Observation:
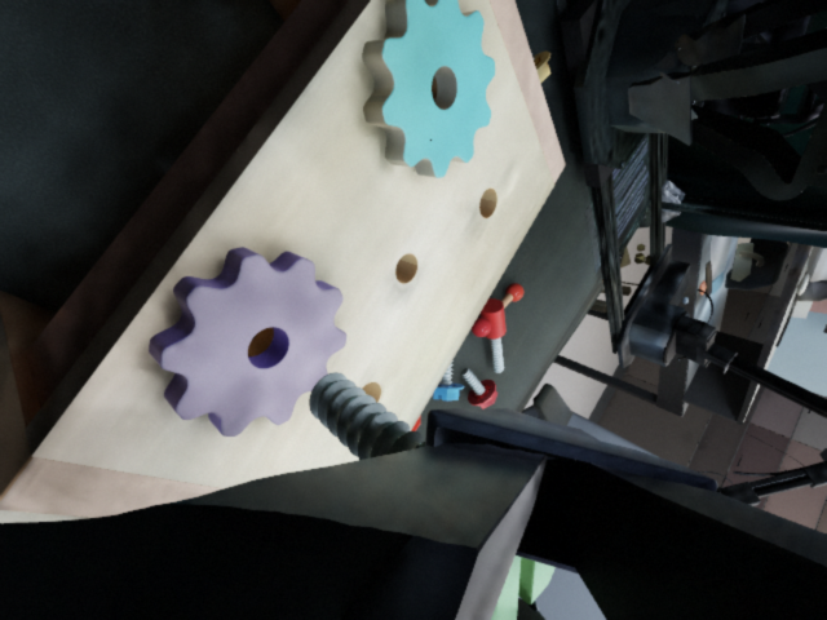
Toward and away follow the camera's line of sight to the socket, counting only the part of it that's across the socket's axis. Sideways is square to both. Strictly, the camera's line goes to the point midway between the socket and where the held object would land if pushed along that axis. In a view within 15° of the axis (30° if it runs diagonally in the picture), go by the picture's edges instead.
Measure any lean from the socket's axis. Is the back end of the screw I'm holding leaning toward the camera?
Yes.
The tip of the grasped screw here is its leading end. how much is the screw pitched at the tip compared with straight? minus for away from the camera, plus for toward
-4°
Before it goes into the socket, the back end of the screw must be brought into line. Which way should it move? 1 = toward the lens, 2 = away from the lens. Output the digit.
2
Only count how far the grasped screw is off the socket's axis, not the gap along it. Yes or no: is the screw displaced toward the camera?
No
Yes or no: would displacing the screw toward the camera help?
Yes
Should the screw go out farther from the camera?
No
